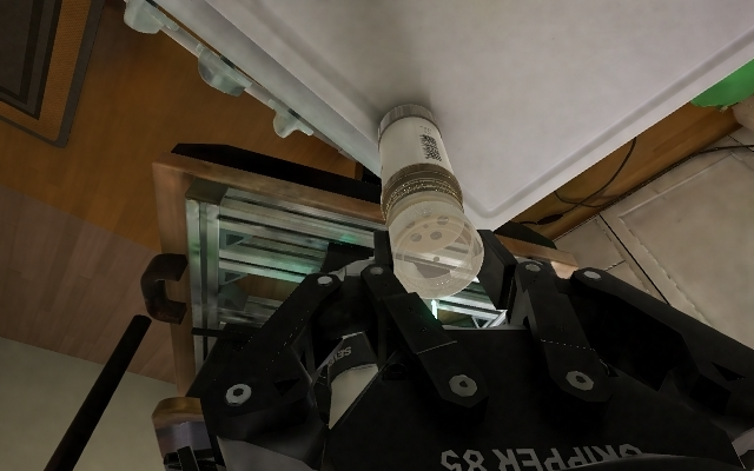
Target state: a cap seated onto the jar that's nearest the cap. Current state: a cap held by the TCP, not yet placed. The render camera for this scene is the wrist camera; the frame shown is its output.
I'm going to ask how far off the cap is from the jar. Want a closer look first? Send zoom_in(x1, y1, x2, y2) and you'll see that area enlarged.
zoom_in(350, 160, 500, 310)
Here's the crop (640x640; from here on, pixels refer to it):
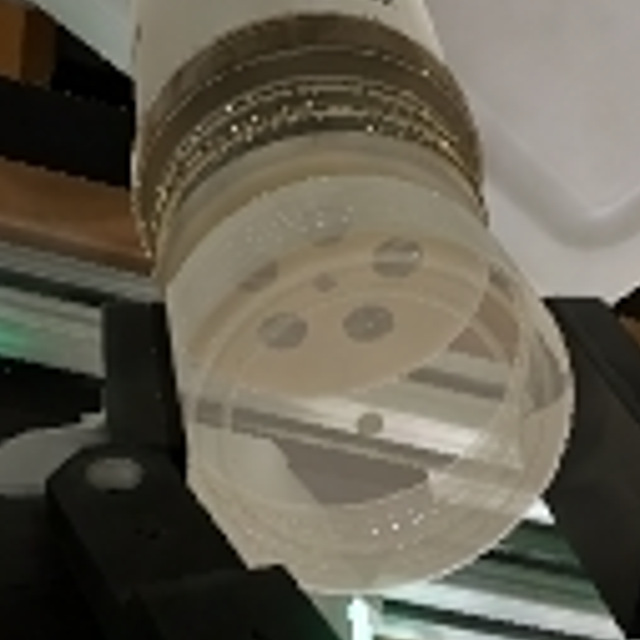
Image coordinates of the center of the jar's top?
(325, 284)
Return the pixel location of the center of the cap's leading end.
(340, 352)
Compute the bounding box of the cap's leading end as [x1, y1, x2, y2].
[154, 175, 527, 512]
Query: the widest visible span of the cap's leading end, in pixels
379
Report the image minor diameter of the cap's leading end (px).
331
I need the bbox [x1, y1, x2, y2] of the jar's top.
[161, 148, 490, 399]
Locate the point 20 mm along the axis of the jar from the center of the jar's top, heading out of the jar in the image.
(350, 405)
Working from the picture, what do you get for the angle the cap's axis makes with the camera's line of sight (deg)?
28.0
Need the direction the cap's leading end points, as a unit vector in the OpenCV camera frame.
[-0.04, -0.42, 0.91]
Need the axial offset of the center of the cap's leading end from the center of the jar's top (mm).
7
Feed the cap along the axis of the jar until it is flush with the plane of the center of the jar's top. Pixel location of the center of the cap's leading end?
(331, 310)
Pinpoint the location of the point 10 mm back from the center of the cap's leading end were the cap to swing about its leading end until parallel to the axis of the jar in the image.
(352, 414)
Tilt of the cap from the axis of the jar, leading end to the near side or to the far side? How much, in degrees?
16.9° to the far side
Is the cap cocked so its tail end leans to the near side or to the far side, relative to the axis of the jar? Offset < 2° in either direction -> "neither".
Near side
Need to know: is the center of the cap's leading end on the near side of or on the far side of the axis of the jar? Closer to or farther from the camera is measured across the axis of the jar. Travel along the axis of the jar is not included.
Far side
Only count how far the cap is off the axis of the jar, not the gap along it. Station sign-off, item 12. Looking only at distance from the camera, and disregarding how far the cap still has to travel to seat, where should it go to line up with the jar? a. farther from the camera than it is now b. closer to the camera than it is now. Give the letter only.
b
